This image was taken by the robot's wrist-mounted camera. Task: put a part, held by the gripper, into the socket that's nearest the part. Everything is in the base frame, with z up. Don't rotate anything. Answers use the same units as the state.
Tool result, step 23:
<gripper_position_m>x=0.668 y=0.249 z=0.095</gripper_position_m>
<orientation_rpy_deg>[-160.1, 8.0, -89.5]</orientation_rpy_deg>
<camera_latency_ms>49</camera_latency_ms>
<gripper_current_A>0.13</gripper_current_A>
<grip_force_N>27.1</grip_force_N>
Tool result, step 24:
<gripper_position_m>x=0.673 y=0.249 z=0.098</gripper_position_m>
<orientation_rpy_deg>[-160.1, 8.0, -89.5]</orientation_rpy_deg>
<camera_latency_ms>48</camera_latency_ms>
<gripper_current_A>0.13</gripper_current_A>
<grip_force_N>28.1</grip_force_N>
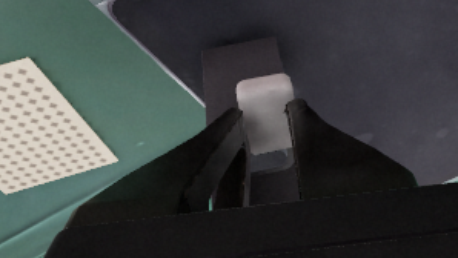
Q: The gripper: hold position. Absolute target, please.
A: x=0.673 y=0.249 z=0.098
